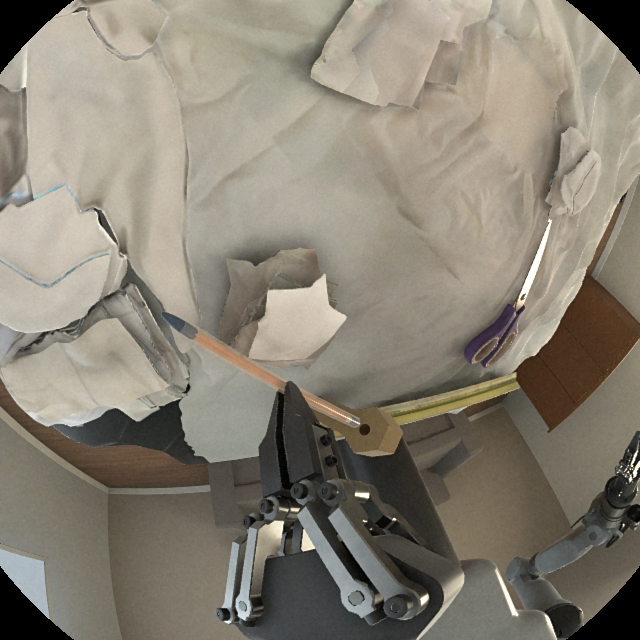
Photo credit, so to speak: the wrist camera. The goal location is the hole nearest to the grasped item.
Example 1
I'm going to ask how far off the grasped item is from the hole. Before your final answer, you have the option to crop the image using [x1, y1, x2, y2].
[320, 370, 420, 470]
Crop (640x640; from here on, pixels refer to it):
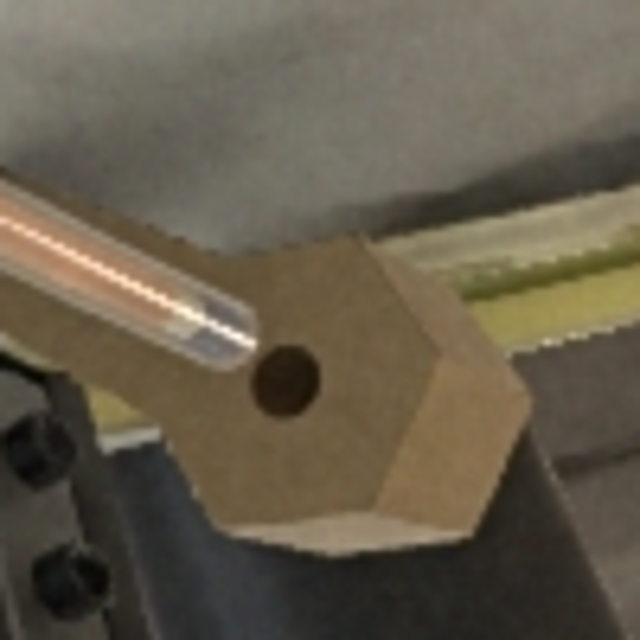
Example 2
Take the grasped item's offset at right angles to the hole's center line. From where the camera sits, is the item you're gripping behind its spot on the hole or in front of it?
In front
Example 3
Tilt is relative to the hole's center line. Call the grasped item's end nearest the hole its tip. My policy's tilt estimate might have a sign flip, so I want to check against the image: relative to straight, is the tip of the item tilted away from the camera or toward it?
The tip is tilted toward the camera.
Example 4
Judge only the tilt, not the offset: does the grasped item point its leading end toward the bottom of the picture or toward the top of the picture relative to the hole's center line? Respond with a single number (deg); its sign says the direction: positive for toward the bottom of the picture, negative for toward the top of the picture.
+2
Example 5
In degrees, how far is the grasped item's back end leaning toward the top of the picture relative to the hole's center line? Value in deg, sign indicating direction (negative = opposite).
+2
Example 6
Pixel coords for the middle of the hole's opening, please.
(285, 382)
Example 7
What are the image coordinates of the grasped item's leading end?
(233, 338)
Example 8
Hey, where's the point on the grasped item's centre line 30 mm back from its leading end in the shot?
(59, 254)
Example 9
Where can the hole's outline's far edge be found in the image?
(254, 369)
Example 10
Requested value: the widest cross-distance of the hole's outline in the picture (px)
77 px
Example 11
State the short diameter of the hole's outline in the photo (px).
68 px
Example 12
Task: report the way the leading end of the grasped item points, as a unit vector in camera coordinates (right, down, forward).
[0.65, 0.52, 0.55]
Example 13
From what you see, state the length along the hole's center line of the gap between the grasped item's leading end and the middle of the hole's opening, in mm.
33 mm
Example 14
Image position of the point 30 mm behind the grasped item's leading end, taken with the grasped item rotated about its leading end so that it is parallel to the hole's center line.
(87, 277)
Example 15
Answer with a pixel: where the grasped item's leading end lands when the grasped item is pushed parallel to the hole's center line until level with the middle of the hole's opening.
(356, 388)
